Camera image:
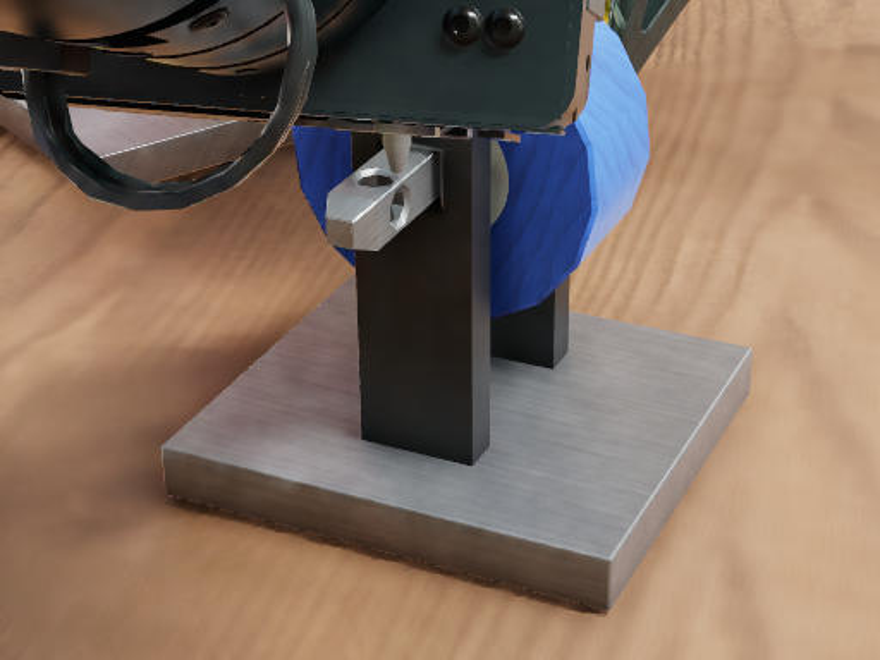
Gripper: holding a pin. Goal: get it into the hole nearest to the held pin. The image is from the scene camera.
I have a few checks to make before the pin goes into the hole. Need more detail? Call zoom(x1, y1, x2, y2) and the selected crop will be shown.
zoom(310, 80, 490, 260)
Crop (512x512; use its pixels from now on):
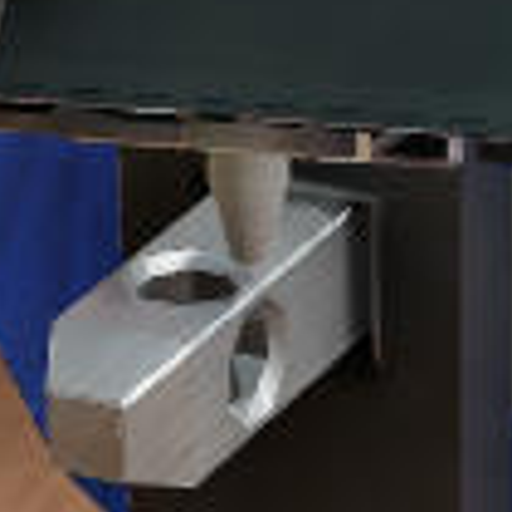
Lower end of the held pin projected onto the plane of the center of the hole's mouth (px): (249, 306)
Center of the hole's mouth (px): (187, 277)
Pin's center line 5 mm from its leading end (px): (248, 192)
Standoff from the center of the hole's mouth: 3 mm
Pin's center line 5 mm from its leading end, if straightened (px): (247, 194)
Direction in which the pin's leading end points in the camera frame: [-0.01, 0.92, 0.39]
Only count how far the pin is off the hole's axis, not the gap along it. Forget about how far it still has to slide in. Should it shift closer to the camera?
No
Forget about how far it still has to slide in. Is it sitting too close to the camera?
Yes
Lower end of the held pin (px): (249, 261)
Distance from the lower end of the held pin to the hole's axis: 7 mm
